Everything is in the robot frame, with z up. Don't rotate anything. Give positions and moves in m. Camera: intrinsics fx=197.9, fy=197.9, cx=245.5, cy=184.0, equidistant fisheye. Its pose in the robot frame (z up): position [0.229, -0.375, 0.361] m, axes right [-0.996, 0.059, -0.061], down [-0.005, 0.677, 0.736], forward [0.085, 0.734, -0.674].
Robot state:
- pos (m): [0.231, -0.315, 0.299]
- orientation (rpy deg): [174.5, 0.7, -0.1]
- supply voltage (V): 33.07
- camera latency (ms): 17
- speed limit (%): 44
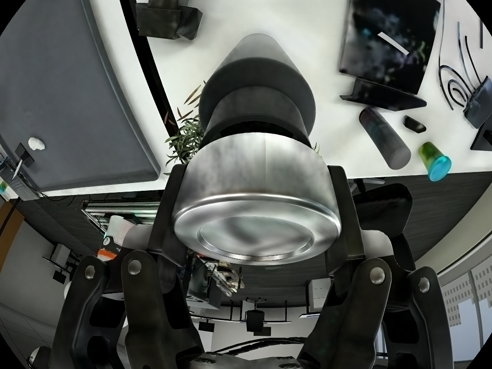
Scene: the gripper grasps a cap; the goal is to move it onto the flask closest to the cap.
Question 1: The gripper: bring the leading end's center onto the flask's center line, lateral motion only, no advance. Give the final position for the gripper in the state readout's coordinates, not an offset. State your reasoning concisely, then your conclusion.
Now at [0.231, -0.315, 0.299]
Move by [0.001, -0.003, 0.000]
x: 0.231 + 0.001 = 0.232
y: -0.315 - 0.003 = -0.318
z: 0.299 + 0.000 = 0.299
So: [0.232, -0.318, 0.299]
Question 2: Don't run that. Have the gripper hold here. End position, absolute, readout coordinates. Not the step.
[0.231, -0.315, 0.299]
